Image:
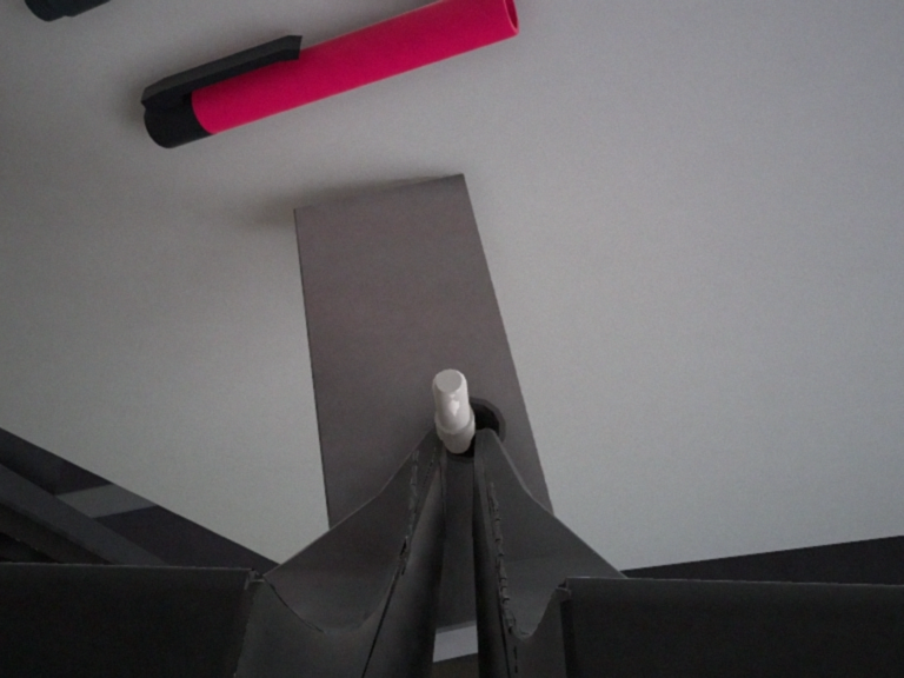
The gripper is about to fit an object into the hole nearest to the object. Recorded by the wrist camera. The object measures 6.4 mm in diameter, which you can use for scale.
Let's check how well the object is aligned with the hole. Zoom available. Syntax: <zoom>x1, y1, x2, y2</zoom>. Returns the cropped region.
<zoom>360, 320, 620, 580</zoom>
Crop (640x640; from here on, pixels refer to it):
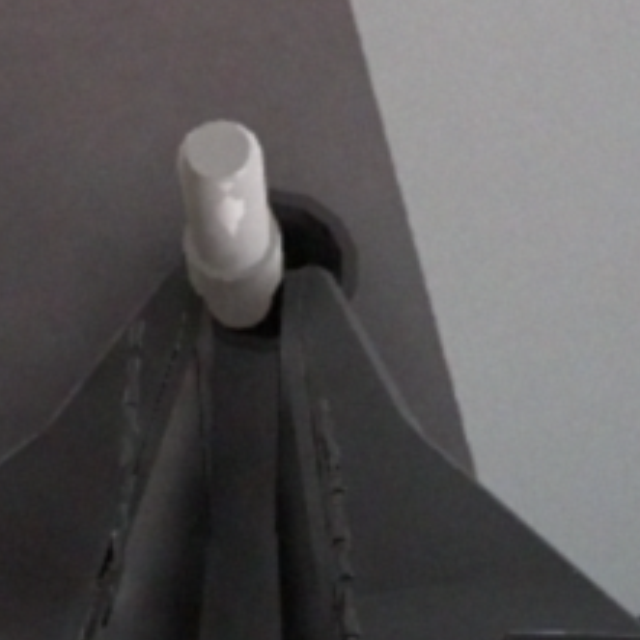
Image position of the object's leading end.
[240, 299]
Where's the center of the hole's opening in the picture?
[269, 269]
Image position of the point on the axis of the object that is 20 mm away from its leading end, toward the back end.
[220, 165]
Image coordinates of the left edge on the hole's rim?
[195, 283]
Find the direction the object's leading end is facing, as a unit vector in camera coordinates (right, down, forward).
[0.07, 0.52, 0.85]
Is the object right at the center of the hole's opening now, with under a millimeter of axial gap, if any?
no
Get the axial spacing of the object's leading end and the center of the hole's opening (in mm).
13.0 mm
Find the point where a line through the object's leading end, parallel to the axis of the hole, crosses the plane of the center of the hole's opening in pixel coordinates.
[256, 374]
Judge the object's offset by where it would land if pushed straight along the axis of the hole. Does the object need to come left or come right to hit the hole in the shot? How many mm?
Right, 2.5 mm
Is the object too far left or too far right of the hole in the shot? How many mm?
Left, 2.5 mm
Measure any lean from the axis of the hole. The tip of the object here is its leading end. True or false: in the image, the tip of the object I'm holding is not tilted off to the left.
False
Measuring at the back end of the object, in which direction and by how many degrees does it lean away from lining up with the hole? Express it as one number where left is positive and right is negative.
-2°
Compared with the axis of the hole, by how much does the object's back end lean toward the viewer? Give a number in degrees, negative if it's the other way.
2
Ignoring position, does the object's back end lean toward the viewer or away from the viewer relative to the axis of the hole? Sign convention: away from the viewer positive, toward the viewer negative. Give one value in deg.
-2
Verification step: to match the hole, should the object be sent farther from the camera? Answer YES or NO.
YES
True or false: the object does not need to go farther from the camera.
False
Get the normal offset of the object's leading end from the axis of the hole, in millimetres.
8.8 mm
